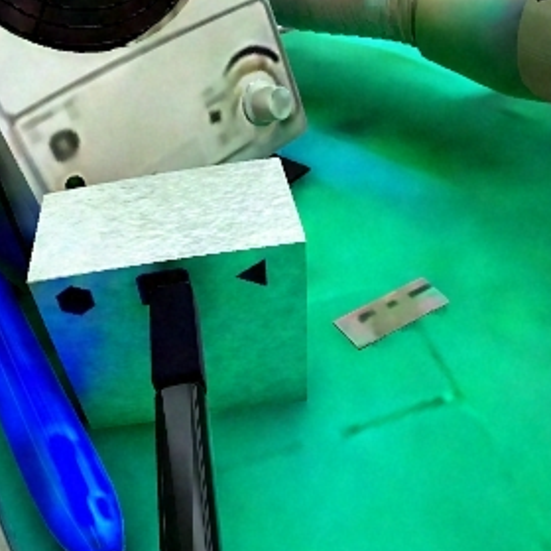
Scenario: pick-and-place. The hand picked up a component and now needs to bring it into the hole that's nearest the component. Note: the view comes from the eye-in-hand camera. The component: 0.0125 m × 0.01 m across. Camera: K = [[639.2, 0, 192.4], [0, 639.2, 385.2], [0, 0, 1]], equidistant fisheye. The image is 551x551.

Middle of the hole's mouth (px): (164, 287)
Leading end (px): (173, 294)
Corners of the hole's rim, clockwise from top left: (137, 276), (184, 269), (190, 297), (145, 304)
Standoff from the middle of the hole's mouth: 5.8 mm
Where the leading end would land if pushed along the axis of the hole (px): (172, 281)
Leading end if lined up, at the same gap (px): (164, 300)
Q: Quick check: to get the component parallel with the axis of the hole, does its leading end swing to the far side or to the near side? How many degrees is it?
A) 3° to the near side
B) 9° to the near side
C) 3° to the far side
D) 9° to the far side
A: A
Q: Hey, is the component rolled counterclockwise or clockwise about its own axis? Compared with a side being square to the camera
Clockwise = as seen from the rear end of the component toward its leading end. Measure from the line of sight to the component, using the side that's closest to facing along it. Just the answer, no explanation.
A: Counterclockwise
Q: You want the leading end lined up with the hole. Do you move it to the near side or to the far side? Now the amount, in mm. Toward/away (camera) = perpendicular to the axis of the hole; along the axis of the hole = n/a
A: Far side, 2.2 mm
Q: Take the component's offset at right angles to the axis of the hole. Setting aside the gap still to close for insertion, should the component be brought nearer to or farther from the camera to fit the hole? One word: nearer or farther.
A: farther
